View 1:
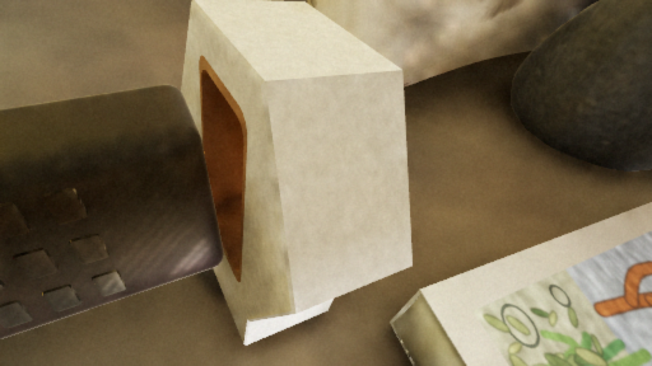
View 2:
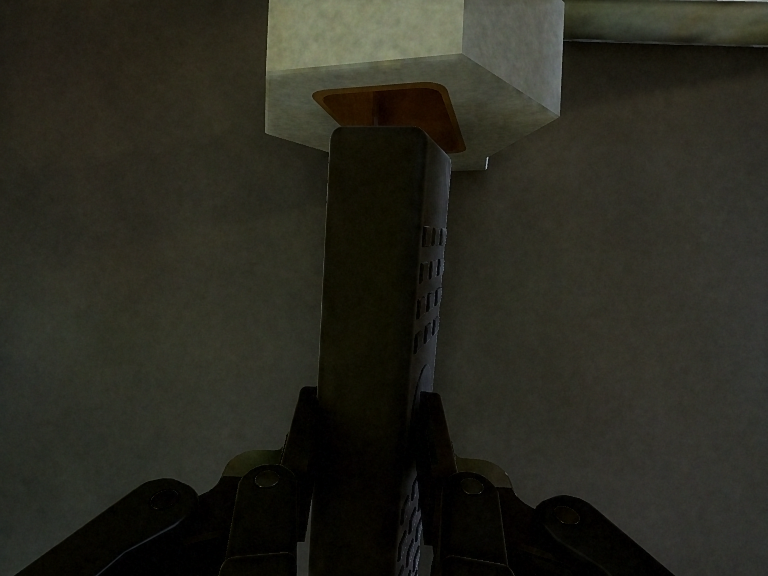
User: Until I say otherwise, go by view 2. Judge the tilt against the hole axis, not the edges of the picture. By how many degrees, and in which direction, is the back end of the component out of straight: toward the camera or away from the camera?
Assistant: 7°, away from the camera
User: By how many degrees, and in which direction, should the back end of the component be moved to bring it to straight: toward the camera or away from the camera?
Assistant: 7°, toward the camera
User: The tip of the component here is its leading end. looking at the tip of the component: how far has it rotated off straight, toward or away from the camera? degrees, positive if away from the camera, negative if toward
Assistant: -7°
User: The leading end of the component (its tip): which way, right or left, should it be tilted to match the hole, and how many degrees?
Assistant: Left, 2°
